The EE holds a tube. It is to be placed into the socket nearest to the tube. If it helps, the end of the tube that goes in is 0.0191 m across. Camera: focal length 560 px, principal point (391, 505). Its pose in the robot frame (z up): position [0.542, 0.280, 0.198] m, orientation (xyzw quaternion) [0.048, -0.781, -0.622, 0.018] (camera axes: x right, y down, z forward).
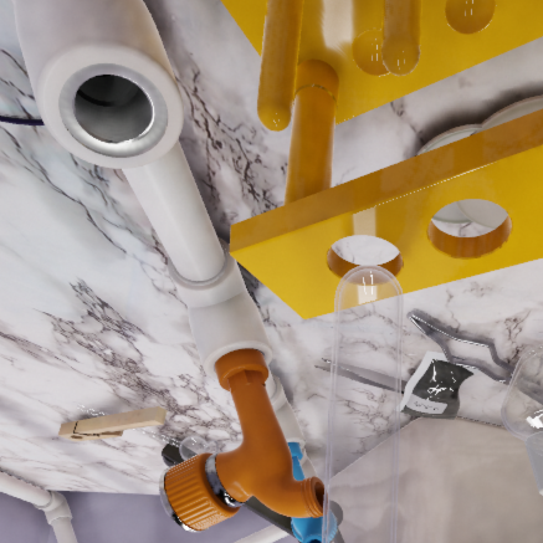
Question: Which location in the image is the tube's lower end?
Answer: (370, 270)

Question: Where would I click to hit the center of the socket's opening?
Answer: (364, 262)

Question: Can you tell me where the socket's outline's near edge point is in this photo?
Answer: (365, 235)

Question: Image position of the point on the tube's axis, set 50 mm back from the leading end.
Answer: (363, 439)

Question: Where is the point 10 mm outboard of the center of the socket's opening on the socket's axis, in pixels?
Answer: (363, 292)

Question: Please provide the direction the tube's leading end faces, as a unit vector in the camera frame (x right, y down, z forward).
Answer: [0.03, -0.99, 0.16]

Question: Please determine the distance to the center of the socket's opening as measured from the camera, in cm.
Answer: 17.9 cm

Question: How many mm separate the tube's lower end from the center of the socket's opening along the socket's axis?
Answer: 4.7 mm

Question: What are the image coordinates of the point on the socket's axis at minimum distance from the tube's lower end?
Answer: (364, 276)

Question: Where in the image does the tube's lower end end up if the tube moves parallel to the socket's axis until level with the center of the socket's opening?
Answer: (371, 255)

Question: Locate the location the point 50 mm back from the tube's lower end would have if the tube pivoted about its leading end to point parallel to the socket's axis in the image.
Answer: (363, 435)

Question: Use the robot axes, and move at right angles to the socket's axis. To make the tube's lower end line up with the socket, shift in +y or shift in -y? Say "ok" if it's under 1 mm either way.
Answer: +y

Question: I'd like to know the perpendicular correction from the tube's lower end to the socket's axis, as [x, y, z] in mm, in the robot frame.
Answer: [1.7, 3.0, 0.0]

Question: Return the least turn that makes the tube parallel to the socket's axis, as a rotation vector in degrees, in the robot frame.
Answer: [4, 0, 0]

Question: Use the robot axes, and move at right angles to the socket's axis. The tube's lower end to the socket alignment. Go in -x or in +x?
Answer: +x

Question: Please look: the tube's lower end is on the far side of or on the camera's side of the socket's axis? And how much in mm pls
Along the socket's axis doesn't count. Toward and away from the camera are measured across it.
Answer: Camera's side, 2.9 mm

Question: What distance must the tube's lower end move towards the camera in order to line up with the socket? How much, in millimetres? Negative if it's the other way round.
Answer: -2.9

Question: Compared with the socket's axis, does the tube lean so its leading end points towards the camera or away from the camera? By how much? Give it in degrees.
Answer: Towards, 3.9°

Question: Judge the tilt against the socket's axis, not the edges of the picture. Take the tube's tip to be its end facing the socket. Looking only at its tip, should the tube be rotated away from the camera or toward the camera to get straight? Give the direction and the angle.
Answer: Away from the camera, 3.9°

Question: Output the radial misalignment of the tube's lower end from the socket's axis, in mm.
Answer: 3.5 mm
